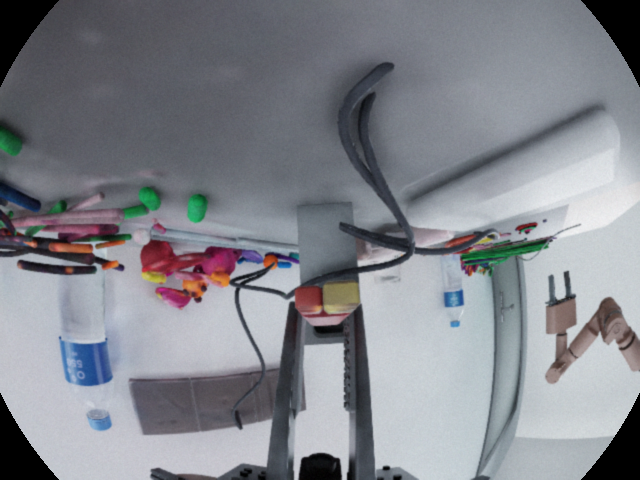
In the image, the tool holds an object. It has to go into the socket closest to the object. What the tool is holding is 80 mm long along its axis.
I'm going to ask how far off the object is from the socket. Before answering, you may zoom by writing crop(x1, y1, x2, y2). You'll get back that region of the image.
crop(270, 270, 370, 370)
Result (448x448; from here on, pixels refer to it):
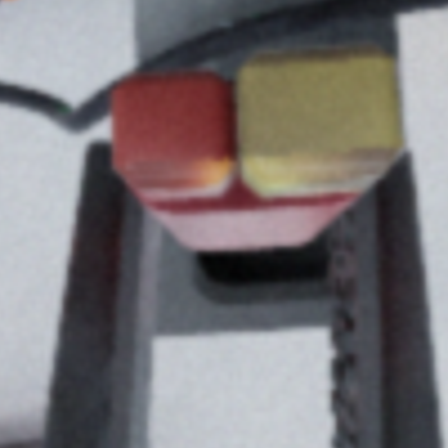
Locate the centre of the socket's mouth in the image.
(273, 256)
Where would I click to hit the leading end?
(247, 210)
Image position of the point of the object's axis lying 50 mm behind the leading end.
(250, 166)
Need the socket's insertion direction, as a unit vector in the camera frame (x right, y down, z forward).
[0.03, 0.20, 0.98]
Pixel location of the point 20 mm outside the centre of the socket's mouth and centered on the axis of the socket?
(276, 280)
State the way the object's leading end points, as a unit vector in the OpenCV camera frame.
[0.02, 0.39, 0.92]
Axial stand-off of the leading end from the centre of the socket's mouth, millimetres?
Unclear when looking along the axis: about 0 to 7 mm. A side view would settle it.
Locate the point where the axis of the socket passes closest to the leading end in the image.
(273, 259)
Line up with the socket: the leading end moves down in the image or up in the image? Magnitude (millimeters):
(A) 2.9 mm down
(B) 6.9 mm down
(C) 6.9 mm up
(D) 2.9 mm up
B
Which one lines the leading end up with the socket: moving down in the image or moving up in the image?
down
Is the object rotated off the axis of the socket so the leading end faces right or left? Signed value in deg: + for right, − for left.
-1
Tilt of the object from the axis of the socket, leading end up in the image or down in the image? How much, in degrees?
down, 11°
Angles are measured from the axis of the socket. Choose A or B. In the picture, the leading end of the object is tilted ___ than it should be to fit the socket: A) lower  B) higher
A
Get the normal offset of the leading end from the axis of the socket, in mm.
7.8 mm
